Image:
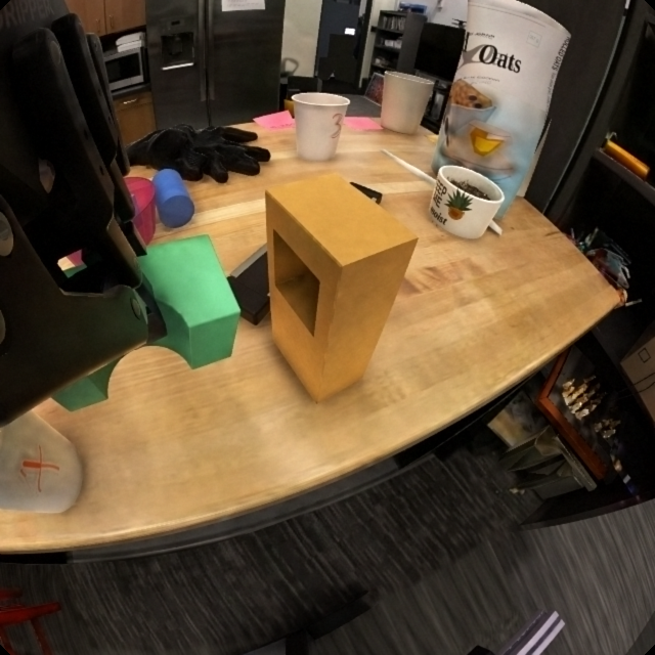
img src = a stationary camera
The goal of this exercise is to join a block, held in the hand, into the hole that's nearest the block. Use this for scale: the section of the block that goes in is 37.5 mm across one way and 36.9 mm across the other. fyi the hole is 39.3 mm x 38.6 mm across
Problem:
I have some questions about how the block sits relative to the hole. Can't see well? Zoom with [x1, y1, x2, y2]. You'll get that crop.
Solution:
[100, 130, 380, 410]
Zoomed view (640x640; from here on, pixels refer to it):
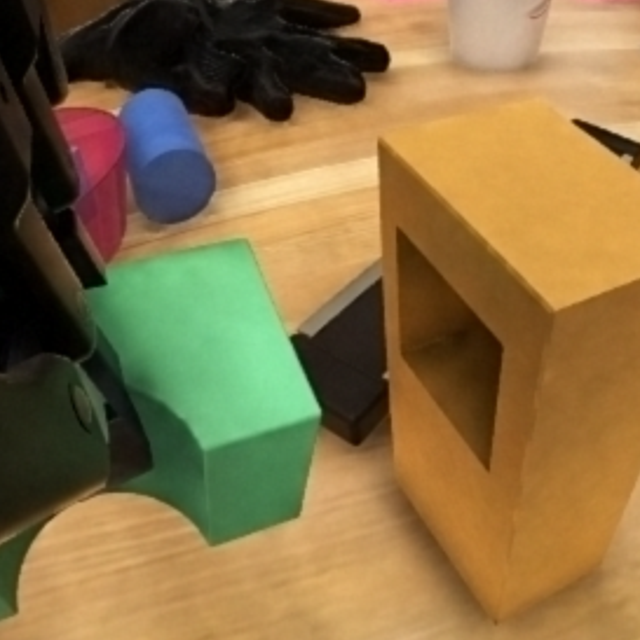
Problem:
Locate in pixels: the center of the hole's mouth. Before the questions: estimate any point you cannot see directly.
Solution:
(442, 351)
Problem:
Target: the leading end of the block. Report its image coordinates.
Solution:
(273, 382)
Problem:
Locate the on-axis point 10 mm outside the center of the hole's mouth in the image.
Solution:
(399, 369)
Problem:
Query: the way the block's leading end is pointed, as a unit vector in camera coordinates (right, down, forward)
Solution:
[0.81, -0.28, 0.52]
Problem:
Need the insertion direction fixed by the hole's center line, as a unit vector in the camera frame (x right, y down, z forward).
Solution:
[0.82, -0.41, 0.39]
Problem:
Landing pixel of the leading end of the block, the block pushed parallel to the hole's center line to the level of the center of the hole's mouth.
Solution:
(446, 312)
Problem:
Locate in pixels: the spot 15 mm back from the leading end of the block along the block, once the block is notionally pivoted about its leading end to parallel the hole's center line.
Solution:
(195, 416)
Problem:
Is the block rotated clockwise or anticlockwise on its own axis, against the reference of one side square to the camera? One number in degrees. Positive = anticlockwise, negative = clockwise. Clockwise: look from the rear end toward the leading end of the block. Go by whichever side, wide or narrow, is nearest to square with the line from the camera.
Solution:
32.0
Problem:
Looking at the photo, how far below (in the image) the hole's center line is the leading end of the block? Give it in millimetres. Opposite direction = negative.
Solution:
-6.8
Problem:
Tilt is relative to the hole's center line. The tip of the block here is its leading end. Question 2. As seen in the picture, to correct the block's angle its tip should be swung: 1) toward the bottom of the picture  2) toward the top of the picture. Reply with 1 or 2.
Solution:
2
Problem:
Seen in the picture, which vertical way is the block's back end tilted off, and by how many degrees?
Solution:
Up, 7.9°
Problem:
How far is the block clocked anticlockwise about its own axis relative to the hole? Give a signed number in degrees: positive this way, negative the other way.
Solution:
-11.7
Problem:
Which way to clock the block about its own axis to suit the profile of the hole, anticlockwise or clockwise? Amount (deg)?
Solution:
11.7° anticlockwise
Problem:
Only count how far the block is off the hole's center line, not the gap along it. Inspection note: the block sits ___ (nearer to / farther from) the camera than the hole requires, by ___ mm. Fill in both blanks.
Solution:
Nearer to, 9.3 mm
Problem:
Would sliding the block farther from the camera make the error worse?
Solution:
No
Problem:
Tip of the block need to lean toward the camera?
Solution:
Yes
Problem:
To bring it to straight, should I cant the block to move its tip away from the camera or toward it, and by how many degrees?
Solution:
Tip toward the camera, 6.6°
